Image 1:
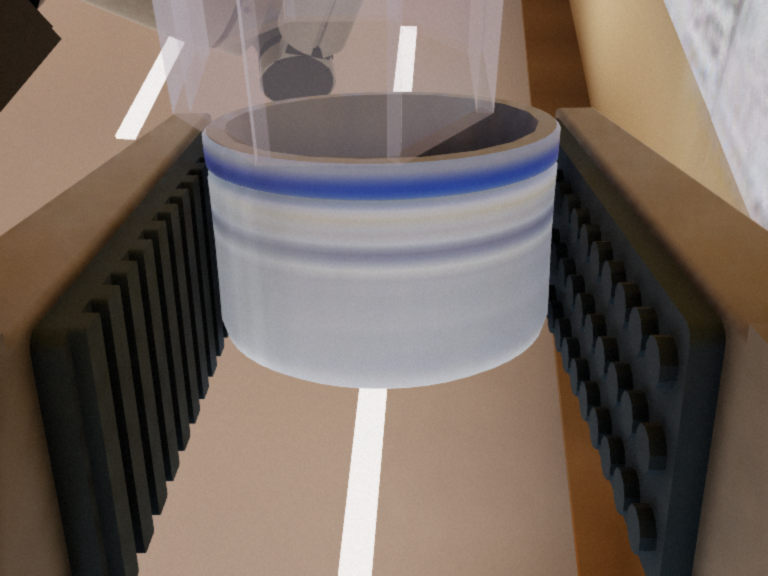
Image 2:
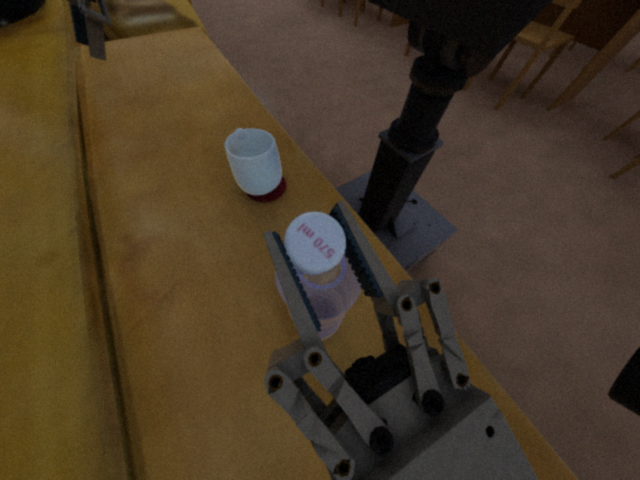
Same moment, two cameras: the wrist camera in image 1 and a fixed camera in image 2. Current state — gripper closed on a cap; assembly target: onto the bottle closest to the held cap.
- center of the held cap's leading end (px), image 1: [381, 121]
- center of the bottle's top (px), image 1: [337, 81]
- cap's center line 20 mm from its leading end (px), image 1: [384, 313]
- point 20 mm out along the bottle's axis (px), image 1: [345, 259]
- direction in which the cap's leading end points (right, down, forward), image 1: [-0.02, -0.93, -0.37]
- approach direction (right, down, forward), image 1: [0.00, -0.75, -0.66]
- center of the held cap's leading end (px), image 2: [311, 247]
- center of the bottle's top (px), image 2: [320, 255]
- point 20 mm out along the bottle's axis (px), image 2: [320, 240]
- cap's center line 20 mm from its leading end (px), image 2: [316, 241]
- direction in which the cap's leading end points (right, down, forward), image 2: [-0.16, 0.20, 0.97]
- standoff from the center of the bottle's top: 0.69 cm
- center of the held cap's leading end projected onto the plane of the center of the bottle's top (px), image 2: [311, 252]
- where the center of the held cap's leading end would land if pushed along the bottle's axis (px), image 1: [380, 55]

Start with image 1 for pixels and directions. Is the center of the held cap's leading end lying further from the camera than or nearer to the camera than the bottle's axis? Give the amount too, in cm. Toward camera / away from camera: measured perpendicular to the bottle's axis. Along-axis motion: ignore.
further, 0.46 cm

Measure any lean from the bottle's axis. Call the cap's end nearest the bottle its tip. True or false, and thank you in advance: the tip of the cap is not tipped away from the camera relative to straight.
False

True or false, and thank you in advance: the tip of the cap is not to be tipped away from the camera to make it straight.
True
